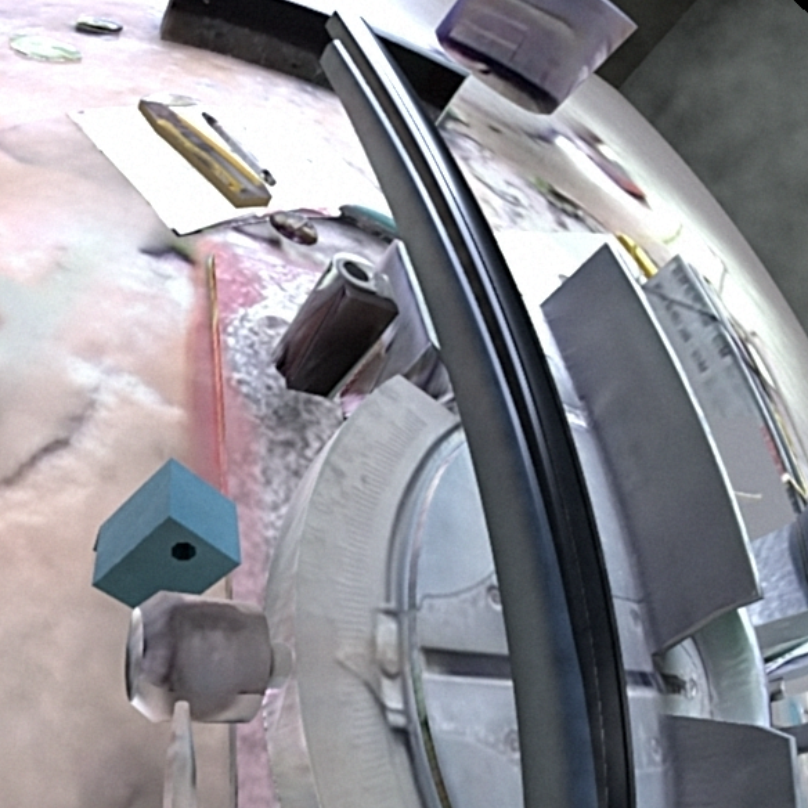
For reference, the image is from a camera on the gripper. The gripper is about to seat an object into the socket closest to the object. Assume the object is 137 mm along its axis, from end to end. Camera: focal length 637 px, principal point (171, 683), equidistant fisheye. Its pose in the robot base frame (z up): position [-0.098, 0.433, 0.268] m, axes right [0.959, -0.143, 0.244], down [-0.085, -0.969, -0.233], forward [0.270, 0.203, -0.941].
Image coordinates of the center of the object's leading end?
(182, 704)

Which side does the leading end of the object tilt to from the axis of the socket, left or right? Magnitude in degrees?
0 degrees

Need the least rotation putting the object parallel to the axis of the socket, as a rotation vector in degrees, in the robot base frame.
[-3, 1, 0]

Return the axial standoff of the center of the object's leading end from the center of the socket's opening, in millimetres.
72 mm

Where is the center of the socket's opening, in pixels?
(183, 551)

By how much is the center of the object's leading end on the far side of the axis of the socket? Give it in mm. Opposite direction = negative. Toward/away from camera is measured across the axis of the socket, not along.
-7

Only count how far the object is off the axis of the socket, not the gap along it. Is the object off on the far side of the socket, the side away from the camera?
No

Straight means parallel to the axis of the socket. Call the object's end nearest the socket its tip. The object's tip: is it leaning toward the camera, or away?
toward

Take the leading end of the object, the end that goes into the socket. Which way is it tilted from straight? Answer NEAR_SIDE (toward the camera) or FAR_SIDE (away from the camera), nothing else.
NEAR_SIDE

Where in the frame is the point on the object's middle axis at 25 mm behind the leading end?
(180, 784)

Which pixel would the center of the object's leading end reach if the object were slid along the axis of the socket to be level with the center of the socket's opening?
(183, 538)

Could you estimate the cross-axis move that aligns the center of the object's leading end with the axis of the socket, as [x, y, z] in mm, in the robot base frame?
[1.2, -2.7, -5.8]

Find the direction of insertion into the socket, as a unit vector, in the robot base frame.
[0.24, 0.90, -0.36]
